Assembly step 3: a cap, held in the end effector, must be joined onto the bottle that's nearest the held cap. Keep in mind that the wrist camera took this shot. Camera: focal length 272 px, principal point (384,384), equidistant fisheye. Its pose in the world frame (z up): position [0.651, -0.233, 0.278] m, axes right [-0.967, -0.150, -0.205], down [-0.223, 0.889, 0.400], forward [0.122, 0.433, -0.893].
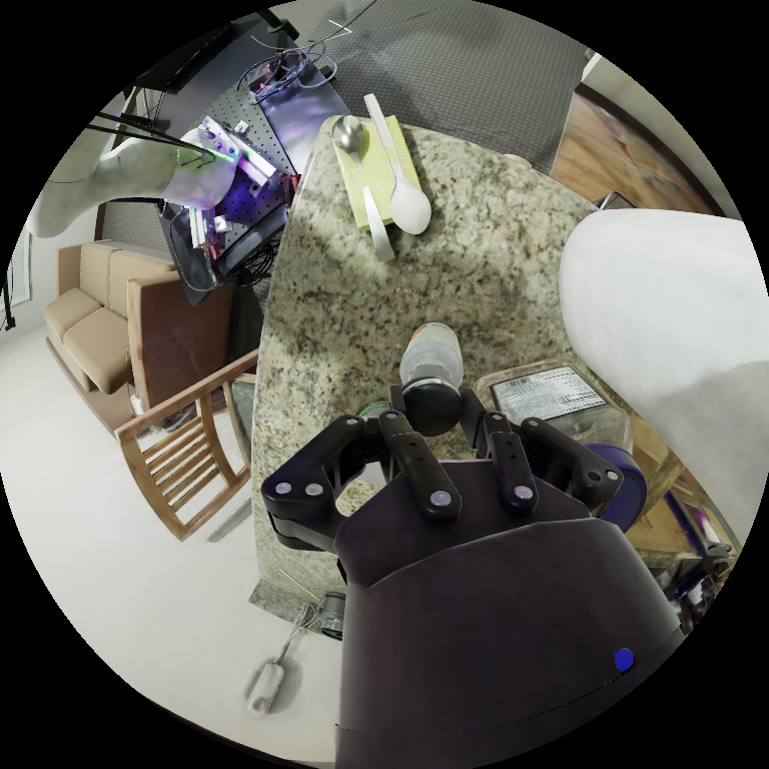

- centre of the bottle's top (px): (429,384)
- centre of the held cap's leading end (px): (428,400)
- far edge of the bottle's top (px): (427,404)
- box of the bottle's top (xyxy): [407, 362, 452, 404]
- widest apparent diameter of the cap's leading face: 62 px
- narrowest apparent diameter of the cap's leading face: 49 px
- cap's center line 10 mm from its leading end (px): (430,410)
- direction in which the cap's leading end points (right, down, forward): [0.03, -0.55, 0.83]
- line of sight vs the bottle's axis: 23.8°
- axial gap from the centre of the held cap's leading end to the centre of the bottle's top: 18.5 mm
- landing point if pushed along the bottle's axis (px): (430,388)
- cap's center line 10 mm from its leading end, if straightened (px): (427,407)
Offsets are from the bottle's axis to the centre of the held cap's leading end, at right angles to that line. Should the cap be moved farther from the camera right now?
No
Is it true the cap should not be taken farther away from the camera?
Yes
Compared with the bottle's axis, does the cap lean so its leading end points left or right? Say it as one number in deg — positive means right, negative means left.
-10.7
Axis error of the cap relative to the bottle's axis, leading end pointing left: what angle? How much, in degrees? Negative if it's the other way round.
10.7
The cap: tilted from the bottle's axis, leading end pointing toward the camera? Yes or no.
yes
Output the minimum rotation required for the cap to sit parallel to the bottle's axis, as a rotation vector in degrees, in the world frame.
[8, 12, 0]
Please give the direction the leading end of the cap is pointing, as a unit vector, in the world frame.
[0.20, -0.14, -0.97]
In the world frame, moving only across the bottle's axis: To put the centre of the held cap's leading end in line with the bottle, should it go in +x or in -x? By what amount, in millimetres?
+x, 1.0 mm
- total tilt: 14.0°
